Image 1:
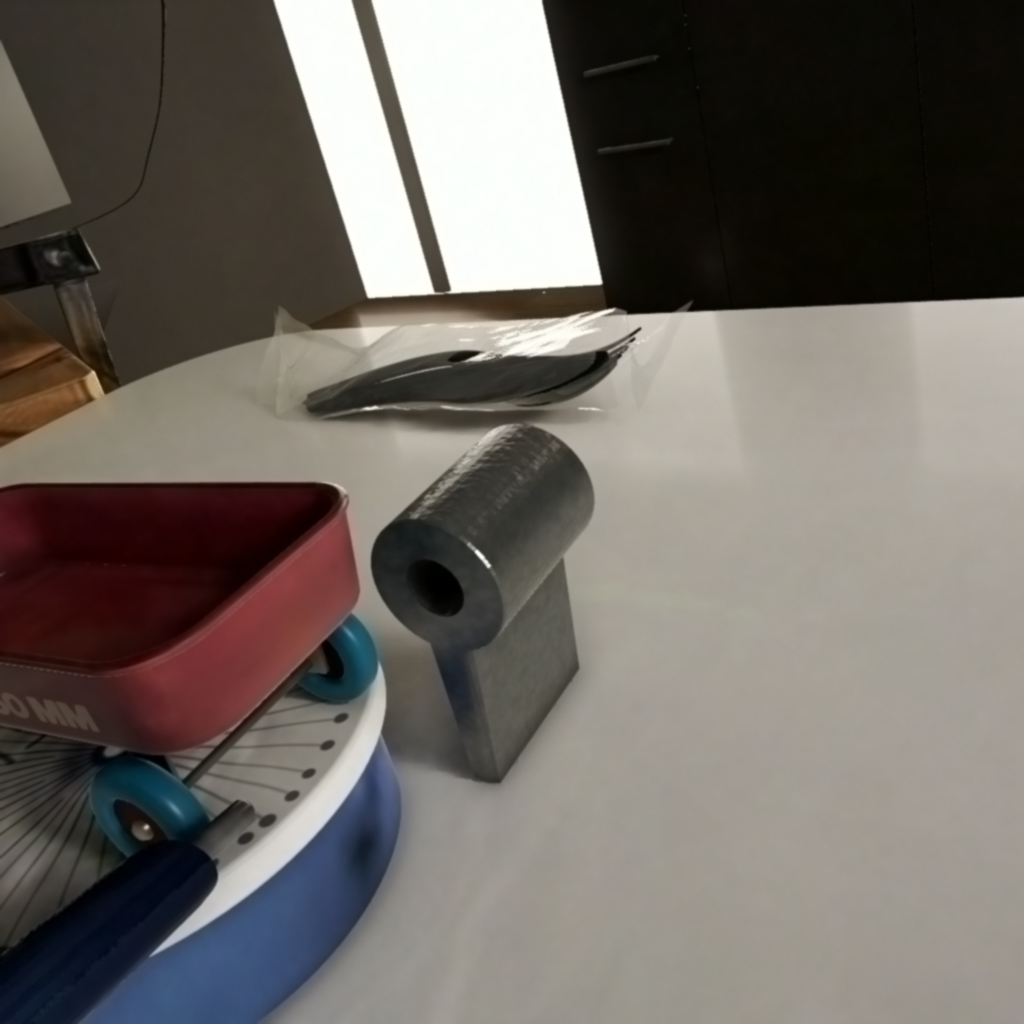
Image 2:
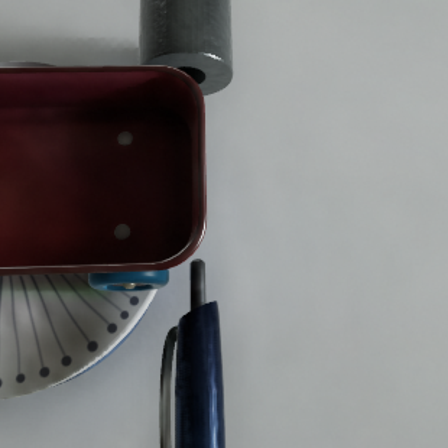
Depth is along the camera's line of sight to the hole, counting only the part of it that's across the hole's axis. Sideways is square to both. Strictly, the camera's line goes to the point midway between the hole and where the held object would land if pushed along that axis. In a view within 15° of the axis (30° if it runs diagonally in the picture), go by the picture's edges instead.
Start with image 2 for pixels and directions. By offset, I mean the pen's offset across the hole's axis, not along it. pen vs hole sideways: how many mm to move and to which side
2.9 mm, left

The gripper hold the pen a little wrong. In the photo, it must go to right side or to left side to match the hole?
Left side

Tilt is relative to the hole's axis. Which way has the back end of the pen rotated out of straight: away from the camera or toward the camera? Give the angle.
Toward the camera, 8°

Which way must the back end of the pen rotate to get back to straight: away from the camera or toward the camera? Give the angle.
Away from the camera, 8°
